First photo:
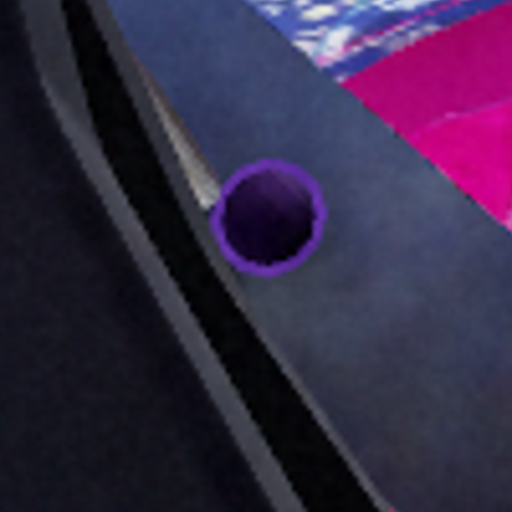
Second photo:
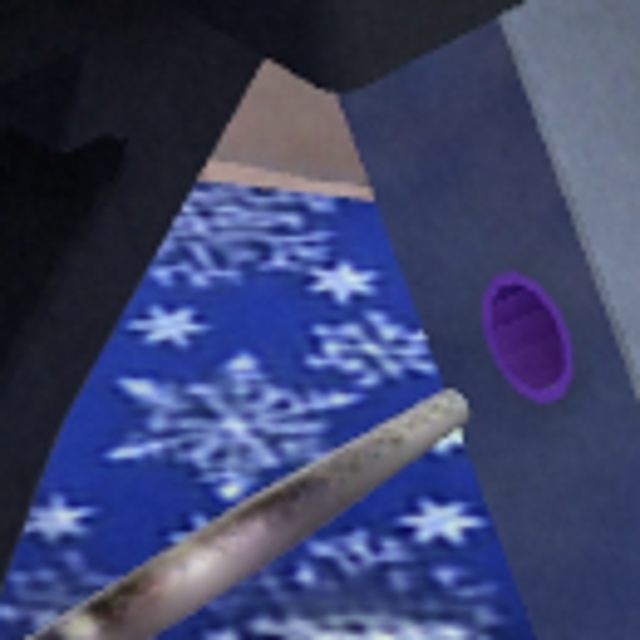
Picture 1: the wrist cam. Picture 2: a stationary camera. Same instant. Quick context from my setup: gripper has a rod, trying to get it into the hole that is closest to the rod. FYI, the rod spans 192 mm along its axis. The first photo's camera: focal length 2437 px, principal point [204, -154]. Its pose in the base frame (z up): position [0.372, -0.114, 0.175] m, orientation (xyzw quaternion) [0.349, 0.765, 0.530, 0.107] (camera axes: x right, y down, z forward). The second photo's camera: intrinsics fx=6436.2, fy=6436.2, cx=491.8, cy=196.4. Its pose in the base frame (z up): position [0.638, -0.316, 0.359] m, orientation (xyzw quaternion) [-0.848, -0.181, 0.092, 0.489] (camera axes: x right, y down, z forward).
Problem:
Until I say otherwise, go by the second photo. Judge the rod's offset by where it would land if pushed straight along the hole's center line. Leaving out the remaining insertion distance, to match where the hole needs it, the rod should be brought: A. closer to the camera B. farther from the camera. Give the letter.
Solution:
B
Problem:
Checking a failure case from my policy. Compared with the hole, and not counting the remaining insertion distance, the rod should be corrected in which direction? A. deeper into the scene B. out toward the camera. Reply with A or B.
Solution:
A
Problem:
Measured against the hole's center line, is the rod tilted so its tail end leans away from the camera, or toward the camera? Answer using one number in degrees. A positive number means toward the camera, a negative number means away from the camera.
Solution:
-5
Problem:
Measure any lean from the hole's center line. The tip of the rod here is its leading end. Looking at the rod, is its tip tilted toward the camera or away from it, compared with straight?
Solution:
toward
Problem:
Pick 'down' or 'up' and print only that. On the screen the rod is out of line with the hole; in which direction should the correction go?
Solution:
up
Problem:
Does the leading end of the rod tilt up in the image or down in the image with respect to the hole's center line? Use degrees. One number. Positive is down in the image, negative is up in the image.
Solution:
-8
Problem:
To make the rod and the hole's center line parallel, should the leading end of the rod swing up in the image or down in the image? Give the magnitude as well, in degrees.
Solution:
8° down
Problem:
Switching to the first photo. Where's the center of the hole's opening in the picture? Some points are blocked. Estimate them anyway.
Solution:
[268, 217]
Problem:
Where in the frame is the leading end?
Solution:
[209, 194]
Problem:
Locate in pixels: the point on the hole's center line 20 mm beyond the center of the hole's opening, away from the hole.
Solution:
[204, 159]
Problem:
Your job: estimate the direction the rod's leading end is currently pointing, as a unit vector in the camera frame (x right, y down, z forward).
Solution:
[0.31, 0.49, 0.81]
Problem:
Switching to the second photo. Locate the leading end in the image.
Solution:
[463, 401]
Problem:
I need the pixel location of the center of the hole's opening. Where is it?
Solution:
[527, 337]
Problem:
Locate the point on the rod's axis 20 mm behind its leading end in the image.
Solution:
[246, 539]
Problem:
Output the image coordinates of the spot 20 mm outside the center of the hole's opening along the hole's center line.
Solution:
[310, 432]
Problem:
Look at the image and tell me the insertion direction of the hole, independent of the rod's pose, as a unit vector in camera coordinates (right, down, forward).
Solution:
[0.76, -0.32, 0.57]
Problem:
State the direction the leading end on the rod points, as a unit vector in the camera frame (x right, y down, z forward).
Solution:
[0.74, -0.46, 0.49]
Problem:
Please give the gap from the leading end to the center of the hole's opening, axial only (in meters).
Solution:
0.008
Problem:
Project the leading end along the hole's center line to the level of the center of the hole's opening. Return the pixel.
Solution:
[552, 361]
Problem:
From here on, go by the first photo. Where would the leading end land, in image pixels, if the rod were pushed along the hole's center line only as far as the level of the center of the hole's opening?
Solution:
[235, 217]
